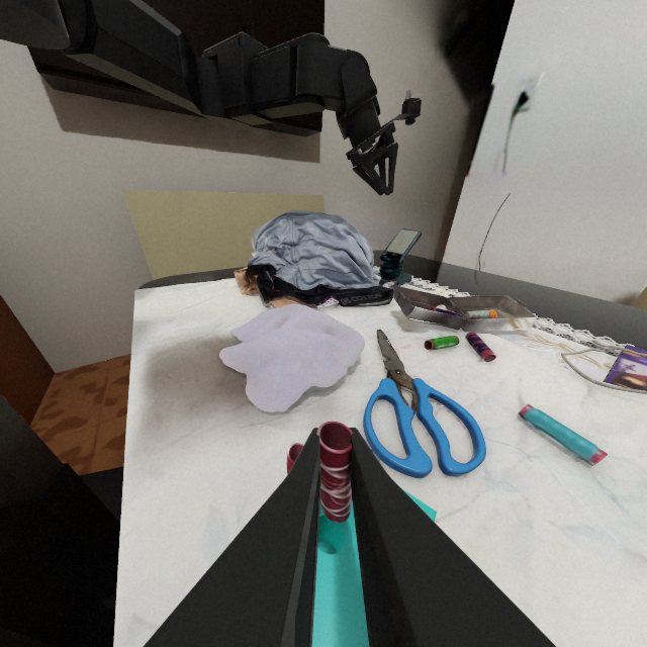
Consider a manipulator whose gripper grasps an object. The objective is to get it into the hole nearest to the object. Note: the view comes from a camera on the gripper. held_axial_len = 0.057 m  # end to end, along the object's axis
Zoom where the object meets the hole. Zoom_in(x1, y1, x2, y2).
zoom_in(260, 420, 430, 590)
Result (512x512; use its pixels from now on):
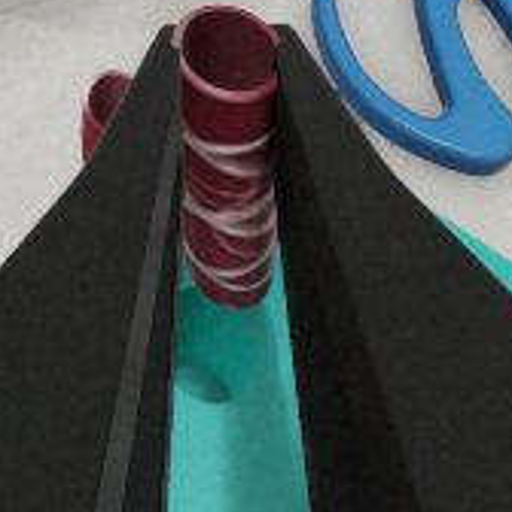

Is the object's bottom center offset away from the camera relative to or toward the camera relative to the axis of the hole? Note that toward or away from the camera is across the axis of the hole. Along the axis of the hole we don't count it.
away

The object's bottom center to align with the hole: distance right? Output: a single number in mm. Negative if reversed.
-3

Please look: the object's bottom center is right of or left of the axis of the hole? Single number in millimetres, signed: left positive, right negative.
-3

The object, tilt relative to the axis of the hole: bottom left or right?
right

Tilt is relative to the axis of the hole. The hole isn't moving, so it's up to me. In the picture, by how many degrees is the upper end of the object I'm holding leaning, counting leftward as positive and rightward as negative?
3°
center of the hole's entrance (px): (205, 342)
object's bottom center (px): (228, 260)
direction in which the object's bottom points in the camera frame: [0.03, 0.88, 0.48]
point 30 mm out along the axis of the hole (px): (213, 255)
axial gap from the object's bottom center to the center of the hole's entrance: 11 mm
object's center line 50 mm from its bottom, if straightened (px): (249, 81)
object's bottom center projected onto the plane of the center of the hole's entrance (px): (225, 289)
